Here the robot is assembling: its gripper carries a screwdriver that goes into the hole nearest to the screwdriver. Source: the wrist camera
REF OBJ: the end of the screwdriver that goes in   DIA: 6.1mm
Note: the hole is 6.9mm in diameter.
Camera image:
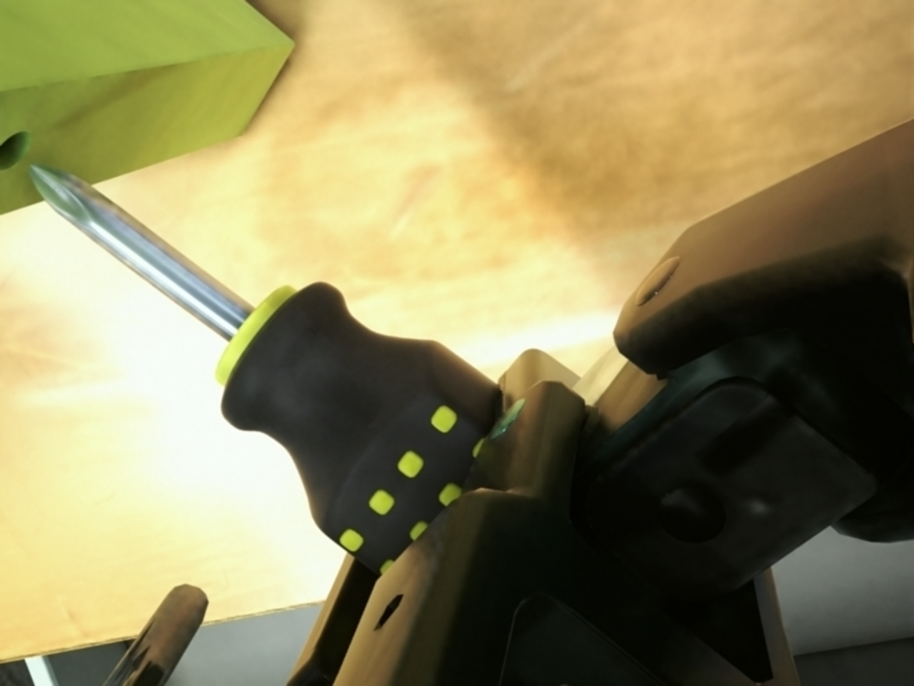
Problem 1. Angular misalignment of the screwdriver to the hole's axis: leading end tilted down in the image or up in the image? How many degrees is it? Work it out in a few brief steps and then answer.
Leading end at [32, 167]
50 mm back along its center line: [314, 380]
If it were straight, that would be at [306, 392]
The difference has a component of 13.4 px up in the image
At about 7.11 px/mm, that's 13.4 / 7.11 = 1.9 mm
Its rear end leans asin(1.9 / 50) = 2° that way, so its leading end points down in the image
=> Down, 2°

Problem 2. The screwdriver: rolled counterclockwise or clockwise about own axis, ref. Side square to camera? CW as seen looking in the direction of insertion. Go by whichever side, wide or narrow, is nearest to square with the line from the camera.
Counterclockwise

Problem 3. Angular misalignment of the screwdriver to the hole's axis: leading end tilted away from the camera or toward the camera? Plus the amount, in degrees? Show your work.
If it were straight, the screwdriver would be seen about 66° from end-on
It's seen about 62° from end-on
Its rear end leans 66 - 62 = 4° toward the camera, so its leading end points away from the camera
=> Away, 4°

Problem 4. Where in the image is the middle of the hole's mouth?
[12, 151]

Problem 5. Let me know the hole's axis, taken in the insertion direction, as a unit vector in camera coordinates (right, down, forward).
[-0.77, -0.64, -0.04]

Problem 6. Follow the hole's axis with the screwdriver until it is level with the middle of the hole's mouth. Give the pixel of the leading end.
[13, 151]
